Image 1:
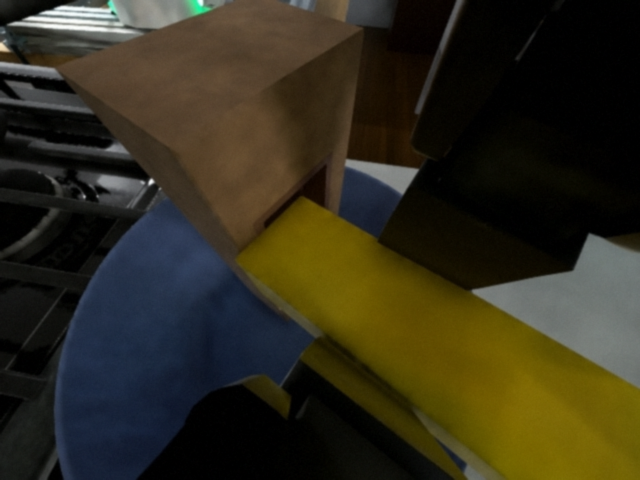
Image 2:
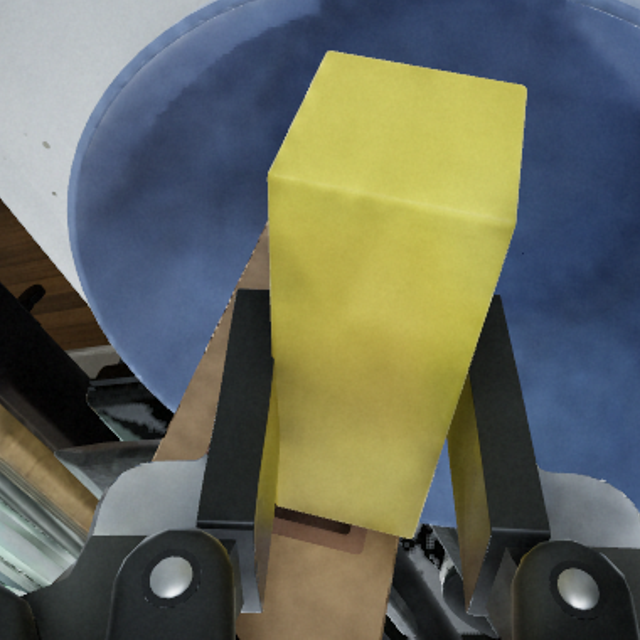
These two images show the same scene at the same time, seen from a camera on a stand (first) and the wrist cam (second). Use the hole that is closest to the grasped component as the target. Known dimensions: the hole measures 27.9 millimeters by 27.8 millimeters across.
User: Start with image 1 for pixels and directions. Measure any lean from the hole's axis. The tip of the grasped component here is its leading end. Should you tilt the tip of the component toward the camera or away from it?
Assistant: toward

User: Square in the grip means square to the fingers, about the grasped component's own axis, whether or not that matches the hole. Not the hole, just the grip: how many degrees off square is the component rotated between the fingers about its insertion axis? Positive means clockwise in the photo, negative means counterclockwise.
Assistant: 12°

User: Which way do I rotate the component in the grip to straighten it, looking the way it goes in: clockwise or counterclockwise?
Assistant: counterclockwise

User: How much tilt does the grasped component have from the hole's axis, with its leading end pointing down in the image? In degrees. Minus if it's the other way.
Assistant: 1

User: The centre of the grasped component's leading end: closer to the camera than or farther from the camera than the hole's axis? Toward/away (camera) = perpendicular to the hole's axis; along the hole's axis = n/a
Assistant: Closer

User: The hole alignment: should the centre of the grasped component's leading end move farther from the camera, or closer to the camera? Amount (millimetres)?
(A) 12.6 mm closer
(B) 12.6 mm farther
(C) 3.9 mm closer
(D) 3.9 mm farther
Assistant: D

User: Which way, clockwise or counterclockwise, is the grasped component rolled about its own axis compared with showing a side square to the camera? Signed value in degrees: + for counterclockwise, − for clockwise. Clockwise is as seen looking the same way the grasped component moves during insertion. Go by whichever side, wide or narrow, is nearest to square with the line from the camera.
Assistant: -17
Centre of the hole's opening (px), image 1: [300, 218]
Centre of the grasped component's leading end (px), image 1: [279, 247]
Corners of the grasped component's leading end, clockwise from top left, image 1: [233, 258], [301, 193], [308, 240], [260, 292]
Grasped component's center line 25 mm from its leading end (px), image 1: [344, 293]
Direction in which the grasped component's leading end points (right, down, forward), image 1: [-0.79, -0.50, 0.34]
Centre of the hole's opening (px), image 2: [295, 451]
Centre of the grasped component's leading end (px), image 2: [357, 459]
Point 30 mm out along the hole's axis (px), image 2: [300, 355]
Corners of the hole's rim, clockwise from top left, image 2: [250, 380], [377, 409], [348, 535], [202, 499]
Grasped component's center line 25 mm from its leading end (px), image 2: [368, 389]
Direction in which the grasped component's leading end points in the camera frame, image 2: [-0.07, 0.70, 0.71]
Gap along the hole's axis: 1.5 mm
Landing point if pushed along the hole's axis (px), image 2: [357, 463]
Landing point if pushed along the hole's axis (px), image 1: [275, 244]

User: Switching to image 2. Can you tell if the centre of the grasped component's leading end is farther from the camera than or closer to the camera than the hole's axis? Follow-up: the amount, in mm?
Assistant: 1.2 mm closer

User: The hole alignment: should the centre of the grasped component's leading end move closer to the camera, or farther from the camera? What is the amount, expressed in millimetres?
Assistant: 1.2 mm farther

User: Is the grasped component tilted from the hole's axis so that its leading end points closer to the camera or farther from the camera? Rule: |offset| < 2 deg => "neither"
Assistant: Farther

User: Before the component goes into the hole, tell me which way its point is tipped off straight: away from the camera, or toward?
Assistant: Away
